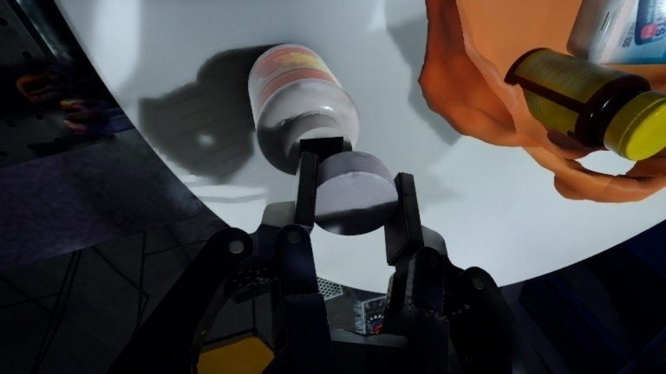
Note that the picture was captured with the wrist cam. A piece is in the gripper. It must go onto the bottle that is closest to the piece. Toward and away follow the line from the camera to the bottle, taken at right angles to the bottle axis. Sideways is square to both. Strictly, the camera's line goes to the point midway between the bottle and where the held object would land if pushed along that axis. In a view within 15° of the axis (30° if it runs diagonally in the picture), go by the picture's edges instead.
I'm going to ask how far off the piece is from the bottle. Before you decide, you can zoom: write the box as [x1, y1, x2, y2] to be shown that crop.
[250, 70, 450, 270]
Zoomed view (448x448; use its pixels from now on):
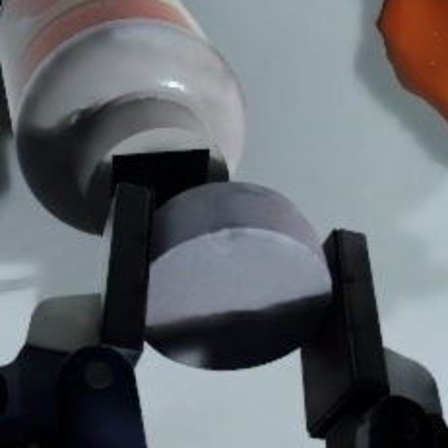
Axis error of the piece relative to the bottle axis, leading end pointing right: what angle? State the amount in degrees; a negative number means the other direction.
13
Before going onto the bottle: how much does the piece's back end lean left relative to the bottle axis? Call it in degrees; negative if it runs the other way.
13
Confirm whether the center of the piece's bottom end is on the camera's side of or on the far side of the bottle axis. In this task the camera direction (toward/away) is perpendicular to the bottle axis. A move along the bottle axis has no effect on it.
far side
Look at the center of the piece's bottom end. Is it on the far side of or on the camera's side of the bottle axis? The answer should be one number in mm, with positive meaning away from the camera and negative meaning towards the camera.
10.4
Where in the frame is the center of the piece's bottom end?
[224, 251]
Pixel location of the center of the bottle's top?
[159, 194]
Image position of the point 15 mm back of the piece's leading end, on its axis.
[231, 302]
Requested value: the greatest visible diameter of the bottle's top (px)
148 px
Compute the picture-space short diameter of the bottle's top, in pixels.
120 px
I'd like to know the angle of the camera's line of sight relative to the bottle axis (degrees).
36°
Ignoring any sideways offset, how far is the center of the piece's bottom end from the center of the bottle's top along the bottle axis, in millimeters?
14.2 mm
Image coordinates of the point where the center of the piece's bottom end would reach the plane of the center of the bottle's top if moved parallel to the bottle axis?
[205, 213]
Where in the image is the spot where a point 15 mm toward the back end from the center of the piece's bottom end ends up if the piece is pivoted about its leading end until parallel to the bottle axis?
[248, 297]
